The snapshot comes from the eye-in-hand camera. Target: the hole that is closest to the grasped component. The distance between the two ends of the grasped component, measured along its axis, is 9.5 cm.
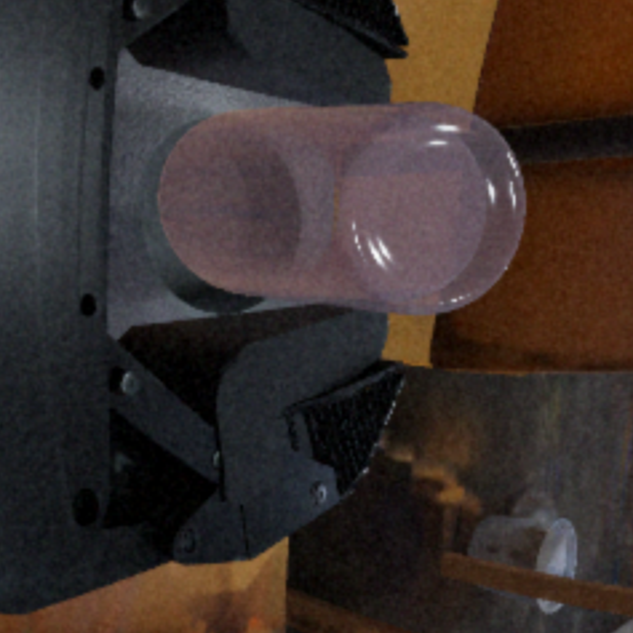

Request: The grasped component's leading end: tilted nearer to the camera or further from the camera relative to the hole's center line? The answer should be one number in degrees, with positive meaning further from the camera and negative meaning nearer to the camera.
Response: 16.8

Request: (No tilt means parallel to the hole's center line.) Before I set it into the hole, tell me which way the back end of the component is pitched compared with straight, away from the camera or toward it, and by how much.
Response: Toward the camera by 16.8°

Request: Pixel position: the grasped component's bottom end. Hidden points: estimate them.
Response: (255, 202)

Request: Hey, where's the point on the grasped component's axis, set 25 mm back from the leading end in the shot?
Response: (293, 204)

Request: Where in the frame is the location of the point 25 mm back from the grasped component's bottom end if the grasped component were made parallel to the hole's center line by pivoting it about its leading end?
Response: (312, 205)

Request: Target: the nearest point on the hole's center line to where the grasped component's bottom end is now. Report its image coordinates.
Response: (254, 222)

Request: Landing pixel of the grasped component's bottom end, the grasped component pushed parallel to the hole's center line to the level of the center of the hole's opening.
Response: (229, 200)
